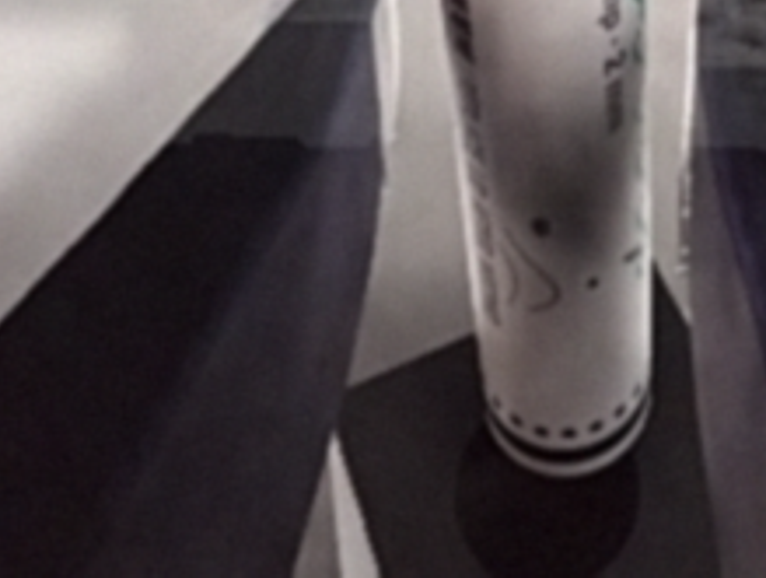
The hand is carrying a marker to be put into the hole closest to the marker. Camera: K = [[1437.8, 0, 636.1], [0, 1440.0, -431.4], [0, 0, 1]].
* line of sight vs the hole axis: 26.9°
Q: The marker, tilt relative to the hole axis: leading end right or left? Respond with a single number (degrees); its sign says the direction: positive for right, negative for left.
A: 3.3
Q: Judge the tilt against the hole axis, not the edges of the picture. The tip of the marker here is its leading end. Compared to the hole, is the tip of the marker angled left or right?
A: Right.
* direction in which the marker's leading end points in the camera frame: [0.01, 0.85, 0.53]
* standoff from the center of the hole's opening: 1.2 mm
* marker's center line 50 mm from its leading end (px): (548, 61)
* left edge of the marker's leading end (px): (502, 417)
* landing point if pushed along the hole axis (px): (569, 424)
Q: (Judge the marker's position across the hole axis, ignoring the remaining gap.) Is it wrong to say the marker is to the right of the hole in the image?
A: No
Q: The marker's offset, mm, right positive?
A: 1.7 mm
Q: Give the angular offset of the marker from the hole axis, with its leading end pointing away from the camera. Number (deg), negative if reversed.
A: 1.5
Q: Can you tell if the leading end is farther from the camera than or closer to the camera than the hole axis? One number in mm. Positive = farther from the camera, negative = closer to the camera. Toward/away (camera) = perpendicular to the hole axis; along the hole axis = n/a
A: 5.7
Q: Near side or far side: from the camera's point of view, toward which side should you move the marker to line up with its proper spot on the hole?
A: Near side
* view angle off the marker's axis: 27.7°
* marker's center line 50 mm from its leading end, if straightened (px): (587, 48)
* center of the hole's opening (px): (547, 488)
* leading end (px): (569, 417)
